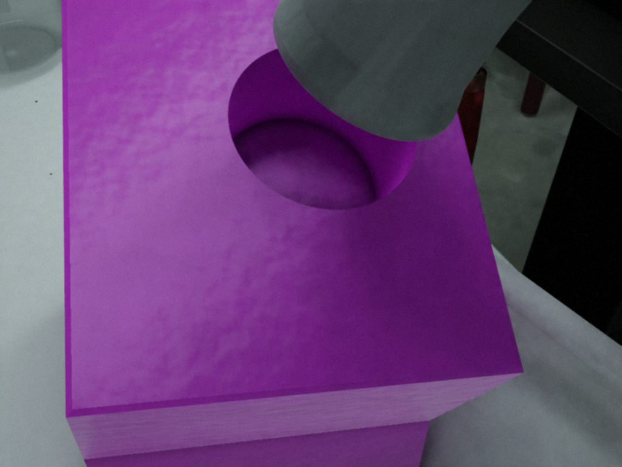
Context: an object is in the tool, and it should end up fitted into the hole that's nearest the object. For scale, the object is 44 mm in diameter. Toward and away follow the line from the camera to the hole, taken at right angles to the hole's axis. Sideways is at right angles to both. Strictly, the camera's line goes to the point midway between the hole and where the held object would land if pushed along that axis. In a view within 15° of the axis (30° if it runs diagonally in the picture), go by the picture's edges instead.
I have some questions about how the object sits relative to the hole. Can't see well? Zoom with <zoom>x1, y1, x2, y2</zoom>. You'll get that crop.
<zoom>170, 0, 530, 360</zoom>
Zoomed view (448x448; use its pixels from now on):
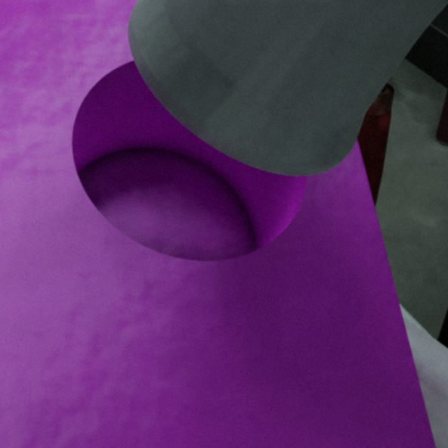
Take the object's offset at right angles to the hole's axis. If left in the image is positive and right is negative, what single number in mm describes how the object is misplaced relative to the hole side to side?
-3 mm
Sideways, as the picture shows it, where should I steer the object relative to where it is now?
Further left
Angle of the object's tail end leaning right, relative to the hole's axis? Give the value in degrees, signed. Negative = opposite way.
9
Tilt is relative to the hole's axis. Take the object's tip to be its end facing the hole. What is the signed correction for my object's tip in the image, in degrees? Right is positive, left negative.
9°
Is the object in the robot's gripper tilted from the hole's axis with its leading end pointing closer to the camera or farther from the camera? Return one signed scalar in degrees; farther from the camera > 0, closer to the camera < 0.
-18
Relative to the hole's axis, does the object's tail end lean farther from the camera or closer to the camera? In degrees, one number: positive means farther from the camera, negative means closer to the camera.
18
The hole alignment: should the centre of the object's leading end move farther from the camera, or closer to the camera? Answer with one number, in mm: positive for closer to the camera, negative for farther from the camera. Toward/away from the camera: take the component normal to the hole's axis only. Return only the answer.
0
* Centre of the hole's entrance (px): (192, 152)
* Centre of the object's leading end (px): (241, 81)
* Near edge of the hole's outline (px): (149, 248)
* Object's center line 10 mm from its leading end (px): (271, 37)
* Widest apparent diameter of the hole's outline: 241 px
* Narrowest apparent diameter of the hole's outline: 198 px
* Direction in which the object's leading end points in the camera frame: [-0.45, 0.57, 0.68]
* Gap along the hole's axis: 25 mm
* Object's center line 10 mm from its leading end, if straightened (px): (258, 43)
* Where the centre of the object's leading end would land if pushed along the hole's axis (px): (206, 159)
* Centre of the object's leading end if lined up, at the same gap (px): (225, 73)
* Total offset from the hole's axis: 3 mm
